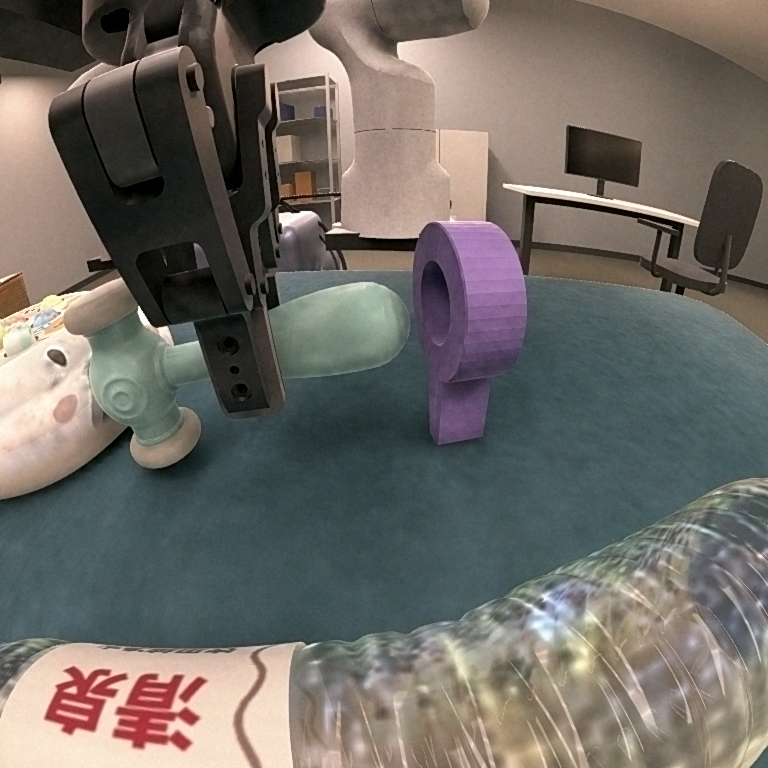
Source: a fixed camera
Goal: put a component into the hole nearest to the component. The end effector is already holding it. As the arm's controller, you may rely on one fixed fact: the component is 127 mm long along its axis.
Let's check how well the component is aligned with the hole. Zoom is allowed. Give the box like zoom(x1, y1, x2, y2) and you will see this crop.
zoom(40, 150, 500, 610)
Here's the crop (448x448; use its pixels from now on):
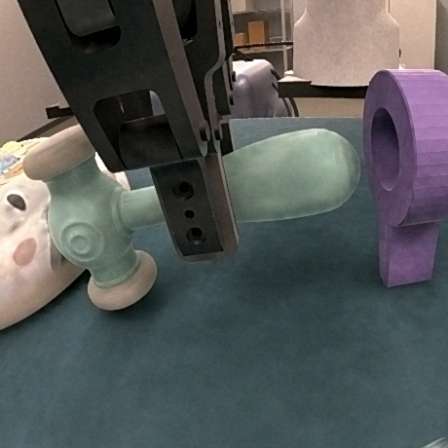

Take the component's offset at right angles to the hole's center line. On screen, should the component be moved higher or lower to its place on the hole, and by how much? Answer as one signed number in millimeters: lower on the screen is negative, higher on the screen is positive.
+4.2 mm

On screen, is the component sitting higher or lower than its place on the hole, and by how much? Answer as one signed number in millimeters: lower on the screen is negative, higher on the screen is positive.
-4.2 mm

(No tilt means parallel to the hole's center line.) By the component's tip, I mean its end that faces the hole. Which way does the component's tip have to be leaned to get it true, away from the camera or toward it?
Away

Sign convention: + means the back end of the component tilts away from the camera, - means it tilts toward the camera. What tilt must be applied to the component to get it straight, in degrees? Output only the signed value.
-3.9

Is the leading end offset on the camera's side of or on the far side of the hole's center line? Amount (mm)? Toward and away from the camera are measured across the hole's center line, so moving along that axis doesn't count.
Far side, 1.2 mm

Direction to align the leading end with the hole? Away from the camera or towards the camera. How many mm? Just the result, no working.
Towards, 1.2 mm

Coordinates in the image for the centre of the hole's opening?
(383, 148)

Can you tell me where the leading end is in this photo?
(359, 162)

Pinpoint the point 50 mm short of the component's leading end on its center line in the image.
(225, 188)

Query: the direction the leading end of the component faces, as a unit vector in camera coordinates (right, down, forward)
[0.98, -0.20, 0.08]

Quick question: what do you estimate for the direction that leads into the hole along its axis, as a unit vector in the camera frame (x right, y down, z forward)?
[0.98, -0.13, 0.16]

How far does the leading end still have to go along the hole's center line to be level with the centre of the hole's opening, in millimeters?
9.5 mm

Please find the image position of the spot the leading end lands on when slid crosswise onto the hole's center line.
(359, 150)

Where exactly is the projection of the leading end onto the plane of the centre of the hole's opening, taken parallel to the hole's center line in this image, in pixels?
(383, 160)
